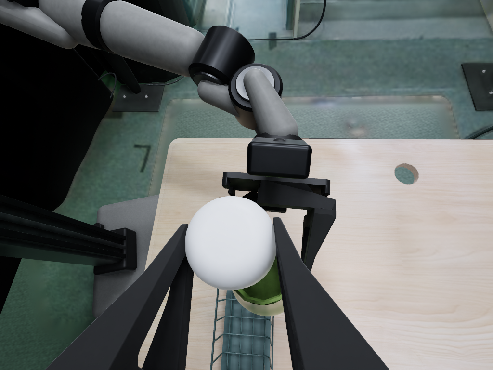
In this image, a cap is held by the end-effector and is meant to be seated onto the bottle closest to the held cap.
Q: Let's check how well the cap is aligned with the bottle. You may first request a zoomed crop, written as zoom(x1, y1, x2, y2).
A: zoom(130, 190, 300, 360)
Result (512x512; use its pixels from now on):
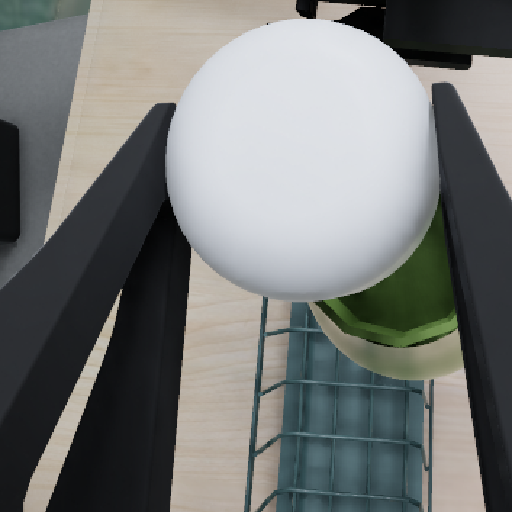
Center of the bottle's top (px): (393, 231)
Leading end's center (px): (320, 168)
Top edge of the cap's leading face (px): (321, 52)
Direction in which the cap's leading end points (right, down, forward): [0.09, 0.35, 0.93]
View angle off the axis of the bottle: 4 degrees
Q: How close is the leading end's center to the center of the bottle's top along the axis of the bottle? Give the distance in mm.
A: Can't tell exactly from nearly end-on: roughly 1 to 17 mm. A look from the side would settle it.
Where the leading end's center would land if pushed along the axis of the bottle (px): (323, 172)
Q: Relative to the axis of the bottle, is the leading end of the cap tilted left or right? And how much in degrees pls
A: 0 degrees
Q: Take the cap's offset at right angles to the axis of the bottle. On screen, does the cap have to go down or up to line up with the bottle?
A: Down
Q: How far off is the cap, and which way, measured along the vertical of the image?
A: 11 mm toward the top
